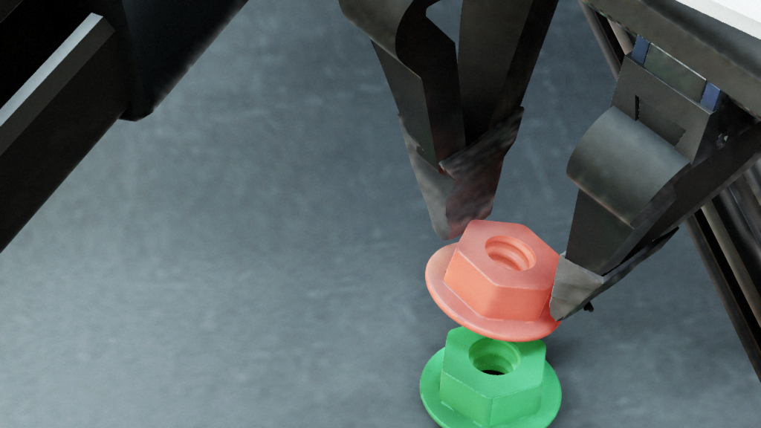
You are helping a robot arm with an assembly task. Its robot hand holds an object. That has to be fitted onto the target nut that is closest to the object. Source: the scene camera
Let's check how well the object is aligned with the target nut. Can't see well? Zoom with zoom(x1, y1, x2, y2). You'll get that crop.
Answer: zoom(330, 178, 580, 428)
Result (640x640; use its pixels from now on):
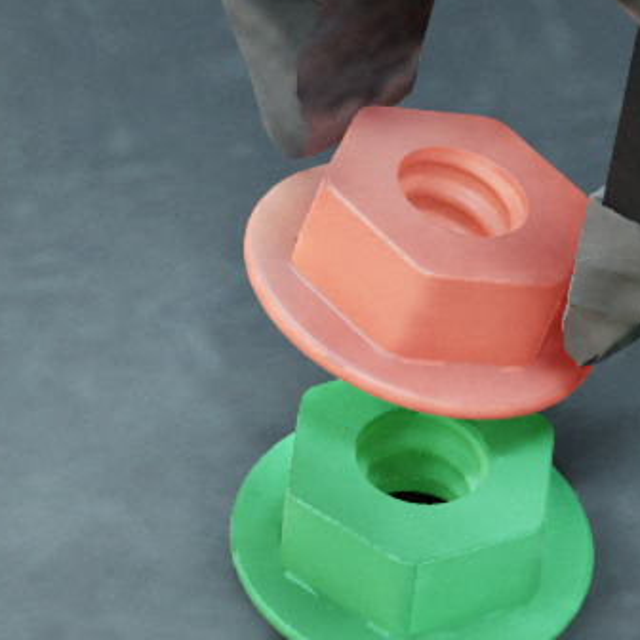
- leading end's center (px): (419, 295)
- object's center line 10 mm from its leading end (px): (453, 214)
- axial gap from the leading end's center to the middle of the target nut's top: 1.07 cm
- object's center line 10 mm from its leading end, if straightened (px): (428, 216)
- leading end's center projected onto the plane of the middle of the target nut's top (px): (409, 376)

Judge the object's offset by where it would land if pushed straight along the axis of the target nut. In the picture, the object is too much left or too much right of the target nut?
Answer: Too much left

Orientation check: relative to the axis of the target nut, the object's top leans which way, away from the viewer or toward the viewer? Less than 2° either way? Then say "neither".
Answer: away

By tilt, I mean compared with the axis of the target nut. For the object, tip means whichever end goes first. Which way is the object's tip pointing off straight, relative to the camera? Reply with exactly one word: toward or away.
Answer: toward

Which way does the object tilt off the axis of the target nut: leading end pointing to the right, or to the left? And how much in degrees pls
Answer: left, 13°

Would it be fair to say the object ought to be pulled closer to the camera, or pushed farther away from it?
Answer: pulled

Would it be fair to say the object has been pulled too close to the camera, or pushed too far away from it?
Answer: pushed
